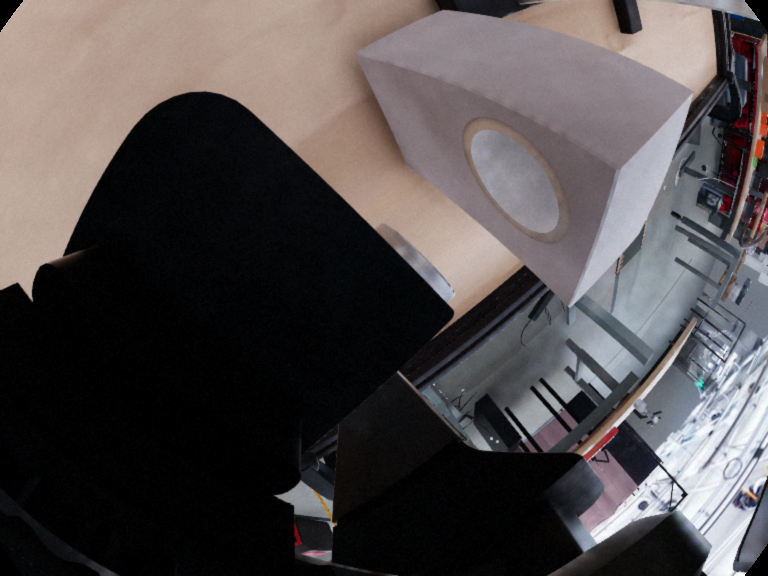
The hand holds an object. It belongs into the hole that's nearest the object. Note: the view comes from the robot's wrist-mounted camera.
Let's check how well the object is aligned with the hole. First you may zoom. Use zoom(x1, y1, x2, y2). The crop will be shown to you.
zoom(310, 20, 610, 320)
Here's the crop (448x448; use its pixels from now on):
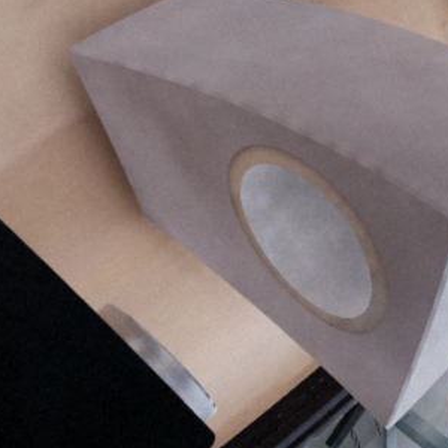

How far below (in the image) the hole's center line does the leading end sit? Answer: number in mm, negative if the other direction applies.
0.5

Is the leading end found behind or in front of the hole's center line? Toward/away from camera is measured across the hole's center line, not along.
behind

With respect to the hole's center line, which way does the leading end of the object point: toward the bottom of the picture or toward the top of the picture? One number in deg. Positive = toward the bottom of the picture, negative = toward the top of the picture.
-8

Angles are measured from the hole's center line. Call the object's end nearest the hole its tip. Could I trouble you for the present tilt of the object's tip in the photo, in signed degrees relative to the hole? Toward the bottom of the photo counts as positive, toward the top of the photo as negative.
-8°

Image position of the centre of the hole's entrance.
[301, 243]

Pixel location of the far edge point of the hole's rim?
[273, 266]

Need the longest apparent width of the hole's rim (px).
183 px

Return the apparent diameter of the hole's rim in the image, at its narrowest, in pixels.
85 px

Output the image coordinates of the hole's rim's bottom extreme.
[355, 317]

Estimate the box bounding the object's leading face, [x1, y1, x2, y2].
[106, 301, 217, 411]

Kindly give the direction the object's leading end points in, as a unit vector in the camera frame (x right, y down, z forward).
[0.70, -0.71, -0.03]

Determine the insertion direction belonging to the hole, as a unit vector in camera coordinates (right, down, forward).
[0.79, -0.62, -0.02]

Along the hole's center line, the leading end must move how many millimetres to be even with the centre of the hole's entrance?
30.3 mm

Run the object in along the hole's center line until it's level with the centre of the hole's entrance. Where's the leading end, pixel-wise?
[275, 267]
